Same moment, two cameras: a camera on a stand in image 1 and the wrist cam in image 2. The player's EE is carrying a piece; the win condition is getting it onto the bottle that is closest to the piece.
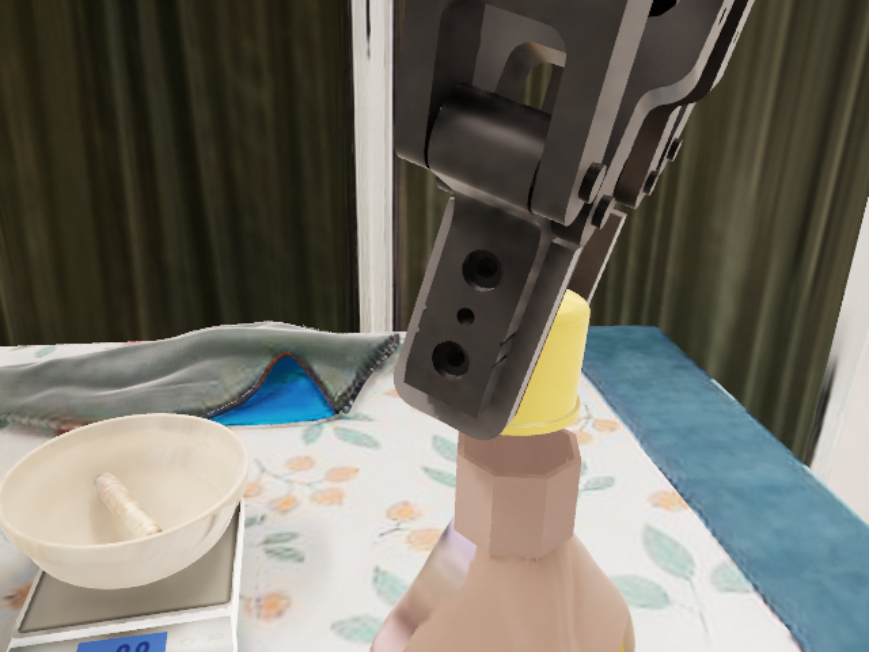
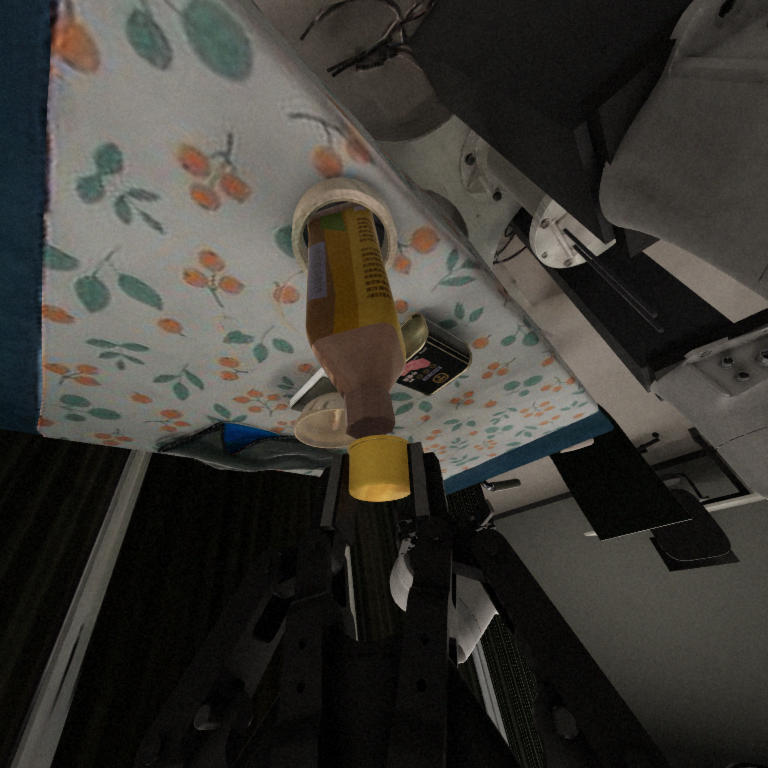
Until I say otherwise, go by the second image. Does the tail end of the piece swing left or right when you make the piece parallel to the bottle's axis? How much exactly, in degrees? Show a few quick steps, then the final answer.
Leading end at (379, 449)
20 mm back along its center line: (381, 488)
If it were straight, that would be at (385, 488)
The difference has a component of 4.1 px left
At about 2.12 px/mm, that's 4.1 / 2.12 = 1.9 mm
Its tail end leans asin(1.9 / 20) = 5° that way, so its leading end points right
Answer: right, 5°
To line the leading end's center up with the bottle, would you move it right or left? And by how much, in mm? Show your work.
Leading end at (379, 449), bottle at (370, 428)
Gap along the axis ≈ 10.4 mm
Pushed straight on, it lands at (377, 431)
Its miss has a component of 5.8 px right
Scale that way ≈ 1.89 px/mm
Offset = 5.8 / 1.89 = 3.1 mm
Answer: left, 3.1 mm
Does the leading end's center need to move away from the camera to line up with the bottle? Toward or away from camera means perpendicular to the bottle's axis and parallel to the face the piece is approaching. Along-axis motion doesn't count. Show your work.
The second image: leading end at (379, 449), bottle at (370, 428)
The first image: leading end at (497, 399), bottle at (517, 443)
Let g be the gap along the axis, d the offset away from the second image's camera, and s the offset to the right in the second image
s ≈ 3.1 mm
In the second image it looks 10.9 mm out along the axis: 0.88 g + 0.47 d - 0.01 s = 10.9
In the first image it looks -4.6 mm across the axis (right is positive): -0.88 d - 0.47 s = -4.6
Solving: g = 10.5 mm, d = 3.6 mm
Answer: no
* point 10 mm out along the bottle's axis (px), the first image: (520, 400)
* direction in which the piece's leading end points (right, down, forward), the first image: [-0.09, 0.95, 0.31]
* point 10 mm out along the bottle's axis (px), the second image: (373, 446)
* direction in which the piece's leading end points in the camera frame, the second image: [-0.04, -0.80, 0.60]
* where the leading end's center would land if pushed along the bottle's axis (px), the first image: (494, 443)
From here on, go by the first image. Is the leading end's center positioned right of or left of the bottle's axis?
left
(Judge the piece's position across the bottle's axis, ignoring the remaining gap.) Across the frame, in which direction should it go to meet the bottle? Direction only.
right
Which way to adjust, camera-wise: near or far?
Far.
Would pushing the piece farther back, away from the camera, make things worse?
No
